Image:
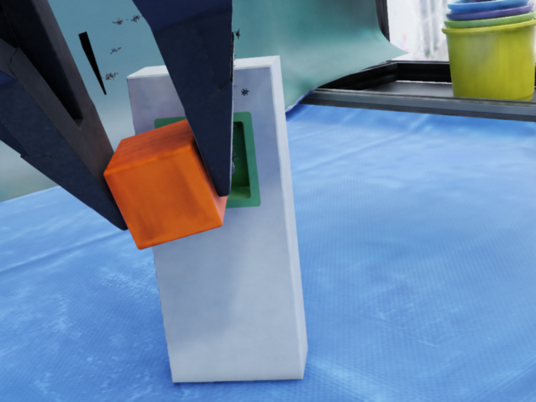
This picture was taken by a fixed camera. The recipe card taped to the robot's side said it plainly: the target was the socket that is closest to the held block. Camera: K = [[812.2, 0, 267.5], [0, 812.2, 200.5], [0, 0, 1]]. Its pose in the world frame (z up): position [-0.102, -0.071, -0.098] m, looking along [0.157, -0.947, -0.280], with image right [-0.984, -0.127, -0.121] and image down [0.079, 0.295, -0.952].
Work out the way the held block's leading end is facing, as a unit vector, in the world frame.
[0.07, -0.98, 0.16]
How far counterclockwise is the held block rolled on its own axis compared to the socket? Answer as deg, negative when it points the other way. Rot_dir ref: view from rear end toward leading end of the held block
12
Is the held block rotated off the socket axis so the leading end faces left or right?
Left
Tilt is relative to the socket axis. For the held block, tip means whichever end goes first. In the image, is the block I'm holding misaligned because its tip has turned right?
No
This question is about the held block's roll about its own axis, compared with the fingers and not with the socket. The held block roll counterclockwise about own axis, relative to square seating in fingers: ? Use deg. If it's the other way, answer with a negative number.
1
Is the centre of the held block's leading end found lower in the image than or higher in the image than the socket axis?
Higher
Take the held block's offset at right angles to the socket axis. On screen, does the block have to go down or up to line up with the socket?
Down
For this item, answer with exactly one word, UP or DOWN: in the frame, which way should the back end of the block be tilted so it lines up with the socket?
UP
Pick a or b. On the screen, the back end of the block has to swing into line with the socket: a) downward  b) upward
b
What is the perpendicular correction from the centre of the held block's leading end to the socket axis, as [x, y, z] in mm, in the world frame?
[-3.4, 0.0, -6.9]
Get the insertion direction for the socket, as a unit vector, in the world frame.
[0.00, -1.00, 0.00]
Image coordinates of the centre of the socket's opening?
[207, 162]
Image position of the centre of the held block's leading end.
[175, 164]
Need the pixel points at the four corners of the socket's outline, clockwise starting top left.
[163, 127], [242, 121], [251, 198], [174, 202]
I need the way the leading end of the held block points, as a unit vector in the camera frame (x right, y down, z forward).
[0.03, -0.44, 0.90]
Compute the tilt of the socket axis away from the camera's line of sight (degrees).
19
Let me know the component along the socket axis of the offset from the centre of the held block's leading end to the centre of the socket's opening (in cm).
2.7
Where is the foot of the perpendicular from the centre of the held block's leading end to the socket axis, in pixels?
[189, 185]
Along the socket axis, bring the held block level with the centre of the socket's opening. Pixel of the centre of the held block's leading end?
[194, 143]
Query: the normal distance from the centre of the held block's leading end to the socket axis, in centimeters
0.8
